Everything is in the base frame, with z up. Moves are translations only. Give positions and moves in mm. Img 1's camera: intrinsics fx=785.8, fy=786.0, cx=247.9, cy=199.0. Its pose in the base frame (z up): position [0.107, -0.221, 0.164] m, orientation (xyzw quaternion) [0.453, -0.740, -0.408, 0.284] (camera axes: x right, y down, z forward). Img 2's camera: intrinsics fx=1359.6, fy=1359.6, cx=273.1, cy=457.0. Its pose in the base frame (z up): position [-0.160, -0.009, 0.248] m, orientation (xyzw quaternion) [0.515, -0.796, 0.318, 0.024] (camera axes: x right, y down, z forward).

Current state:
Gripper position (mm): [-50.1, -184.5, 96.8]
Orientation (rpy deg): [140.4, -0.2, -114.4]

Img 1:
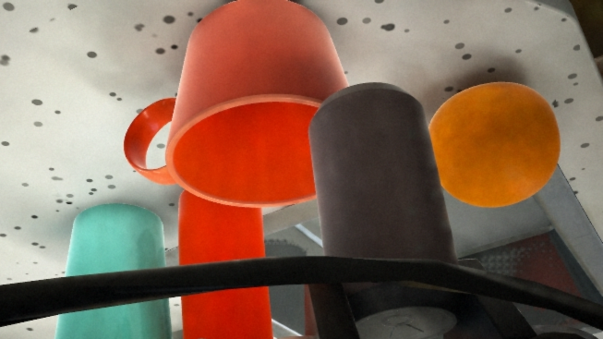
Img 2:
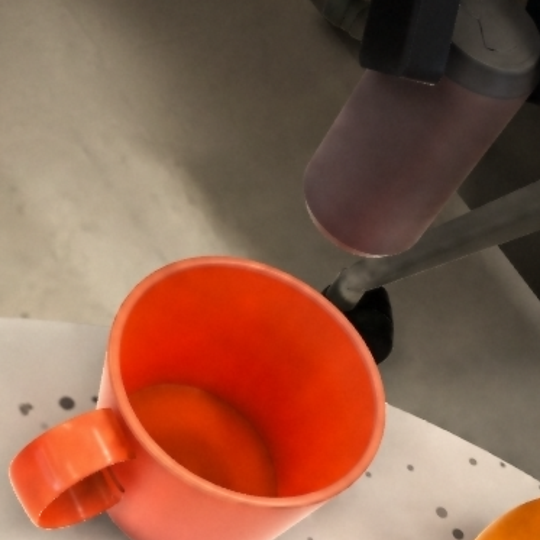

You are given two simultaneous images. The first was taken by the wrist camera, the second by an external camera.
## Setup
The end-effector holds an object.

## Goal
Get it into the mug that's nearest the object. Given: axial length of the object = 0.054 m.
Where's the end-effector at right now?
[-50.1, -184.5, 96.8]
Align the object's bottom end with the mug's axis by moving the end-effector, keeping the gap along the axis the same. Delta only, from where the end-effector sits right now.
[-23.9, 35.1, 0.0]
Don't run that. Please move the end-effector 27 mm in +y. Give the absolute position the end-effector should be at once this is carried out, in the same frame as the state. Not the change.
[-50.1, -157.5, 96.8]
